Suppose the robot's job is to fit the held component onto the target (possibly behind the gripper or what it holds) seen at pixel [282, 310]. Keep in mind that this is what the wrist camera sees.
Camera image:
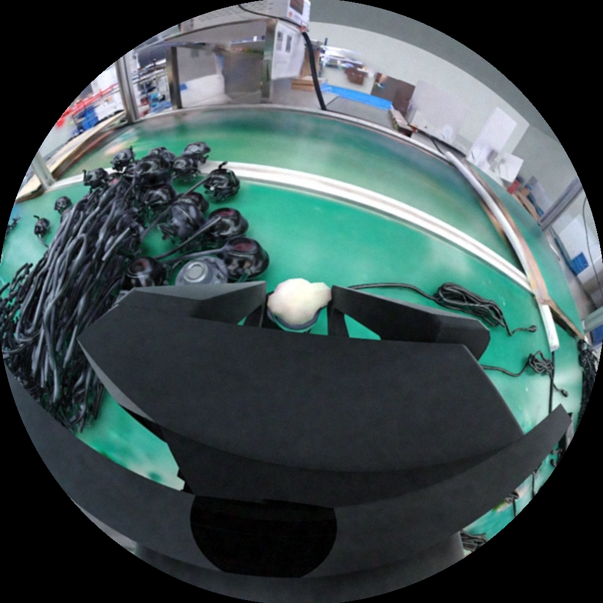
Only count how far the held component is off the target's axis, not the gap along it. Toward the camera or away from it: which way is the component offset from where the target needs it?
Toward

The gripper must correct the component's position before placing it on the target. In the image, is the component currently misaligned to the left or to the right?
To the right

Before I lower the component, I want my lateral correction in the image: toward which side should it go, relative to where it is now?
The left.
